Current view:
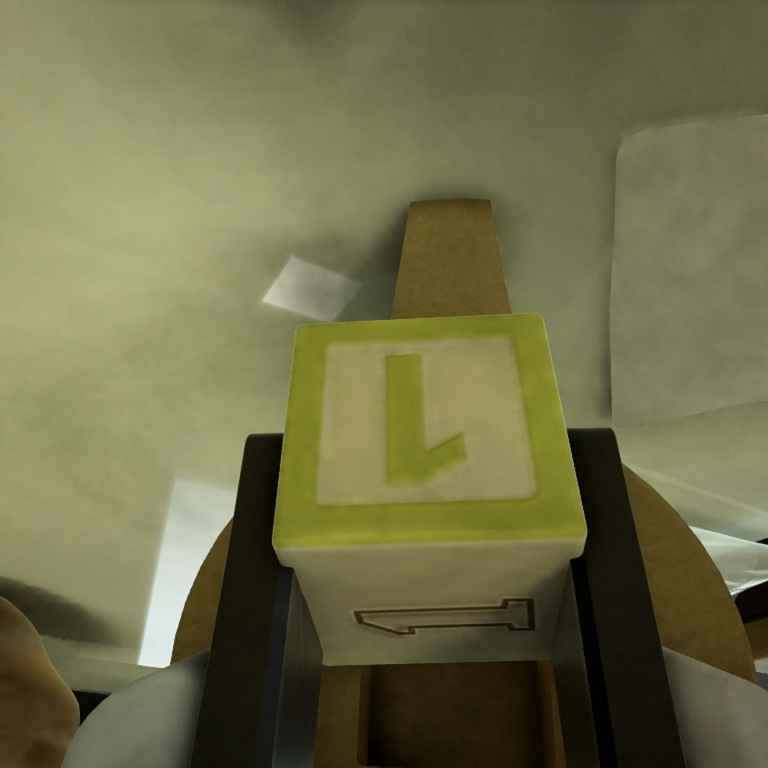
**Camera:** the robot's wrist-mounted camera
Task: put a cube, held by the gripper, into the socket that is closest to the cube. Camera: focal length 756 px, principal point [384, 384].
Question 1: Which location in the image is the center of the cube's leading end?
[433, 554]
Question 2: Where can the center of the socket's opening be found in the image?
[454, 661]
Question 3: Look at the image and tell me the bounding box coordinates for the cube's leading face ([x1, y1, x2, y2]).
[319, 459, 561, 669]
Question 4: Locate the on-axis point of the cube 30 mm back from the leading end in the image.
[427, 410]
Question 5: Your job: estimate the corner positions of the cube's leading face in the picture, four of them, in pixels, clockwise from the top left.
[330, 467], [528, 459], [561, 662], [319, 669]
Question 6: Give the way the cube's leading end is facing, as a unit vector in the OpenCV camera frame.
[0.07, 0.67, 0.74]
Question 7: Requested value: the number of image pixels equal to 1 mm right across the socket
5.9
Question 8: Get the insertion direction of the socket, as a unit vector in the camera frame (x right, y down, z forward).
[0.07, 0.52, 0.85]
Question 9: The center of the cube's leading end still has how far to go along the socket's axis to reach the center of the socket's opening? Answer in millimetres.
Unclear from nearly end-on: roughly 24 to 39 mm. A side view would settle it.
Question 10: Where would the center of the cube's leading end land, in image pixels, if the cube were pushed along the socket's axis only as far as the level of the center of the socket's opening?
[437, 619]
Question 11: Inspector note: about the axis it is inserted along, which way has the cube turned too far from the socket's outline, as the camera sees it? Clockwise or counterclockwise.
counterclockwise
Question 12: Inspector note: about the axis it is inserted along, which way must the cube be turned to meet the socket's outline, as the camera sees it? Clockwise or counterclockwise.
clockwise
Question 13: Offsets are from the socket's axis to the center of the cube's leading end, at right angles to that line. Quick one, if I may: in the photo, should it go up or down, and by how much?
Down, 7.1 mm
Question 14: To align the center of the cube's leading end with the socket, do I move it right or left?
right
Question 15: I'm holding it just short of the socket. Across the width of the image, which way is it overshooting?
To the left.
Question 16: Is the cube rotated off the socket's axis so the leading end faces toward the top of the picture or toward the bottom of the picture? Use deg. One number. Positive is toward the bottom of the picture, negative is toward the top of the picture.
+11
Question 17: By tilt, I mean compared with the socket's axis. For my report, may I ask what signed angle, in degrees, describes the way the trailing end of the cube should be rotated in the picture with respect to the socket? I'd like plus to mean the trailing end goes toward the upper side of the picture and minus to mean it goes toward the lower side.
-11°
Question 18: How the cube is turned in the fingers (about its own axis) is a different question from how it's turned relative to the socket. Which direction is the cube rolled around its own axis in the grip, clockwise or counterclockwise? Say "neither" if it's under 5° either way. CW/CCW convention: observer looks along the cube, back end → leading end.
neither
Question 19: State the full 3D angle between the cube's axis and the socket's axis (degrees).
11°
